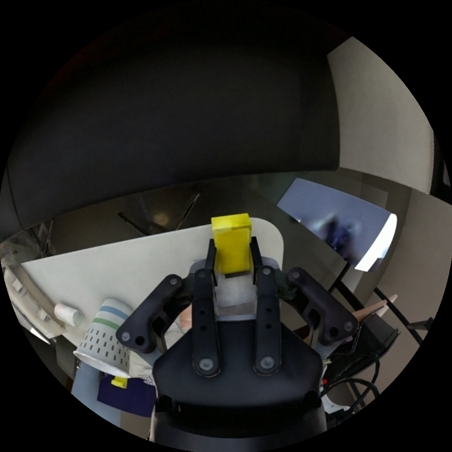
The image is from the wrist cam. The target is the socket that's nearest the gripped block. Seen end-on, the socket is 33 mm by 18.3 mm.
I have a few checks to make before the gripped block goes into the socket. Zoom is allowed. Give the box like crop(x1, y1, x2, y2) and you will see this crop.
crop(170, 190, 290, 310)
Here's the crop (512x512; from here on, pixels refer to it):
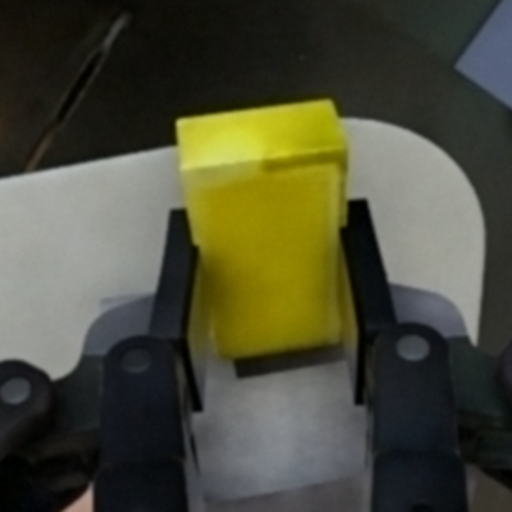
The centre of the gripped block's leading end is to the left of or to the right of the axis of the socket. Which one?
Left
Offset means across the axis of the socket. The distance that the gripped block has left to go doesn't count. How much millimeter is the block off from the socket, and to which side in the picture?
6 mm to the left
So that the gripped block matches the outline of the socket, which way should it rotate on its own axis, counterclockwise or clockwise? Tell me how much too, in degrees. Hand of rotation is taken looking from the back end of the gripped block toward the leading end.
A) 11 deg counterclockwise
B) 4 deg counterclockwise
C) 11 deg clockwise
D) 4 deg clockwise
B
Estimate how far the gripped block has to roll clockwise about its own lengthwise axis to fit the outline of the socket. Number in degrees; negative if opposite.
-4
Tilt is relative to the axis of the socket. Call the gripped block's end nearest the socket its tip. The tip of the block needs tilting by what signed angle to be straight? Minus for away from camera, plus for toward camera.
+15°
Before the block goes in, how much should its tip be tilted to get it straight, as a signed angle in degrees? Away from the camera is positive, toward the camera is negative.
-15°
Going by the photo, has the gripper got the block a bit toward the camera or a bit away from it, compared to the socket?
A bit away from the camera, 1 mm.
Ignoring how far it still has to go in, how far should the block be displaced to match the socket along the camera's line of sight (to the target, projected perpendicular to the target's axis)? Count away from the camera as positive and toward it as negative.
-1 mm
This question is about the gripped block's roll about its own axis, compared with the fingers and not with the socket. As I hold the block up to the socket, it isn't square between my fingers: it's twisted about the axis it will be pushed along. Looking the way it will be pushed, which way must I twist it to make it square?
Clockwise
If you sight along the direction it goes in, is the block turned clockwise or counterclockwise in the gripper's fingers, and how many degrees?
Counterclockwise, 6 degrees
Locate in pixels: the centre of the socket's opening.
[298, 342]
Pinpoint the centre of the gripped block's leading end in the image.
[274, 328]
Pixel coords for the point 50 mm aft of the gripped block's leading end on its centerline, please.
[263, 175]
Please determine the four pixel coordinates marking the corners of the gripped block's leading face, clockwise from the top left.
[211, 312], [328, 295], [340, 343], [217, 361]
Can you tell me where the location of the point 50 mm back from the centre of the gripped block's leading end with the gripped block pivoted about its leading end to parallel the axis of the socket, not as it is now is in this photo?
[261, 138]
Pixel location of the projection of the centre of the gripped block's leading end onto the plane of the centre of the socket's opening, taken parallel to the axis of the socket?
[275, 340]
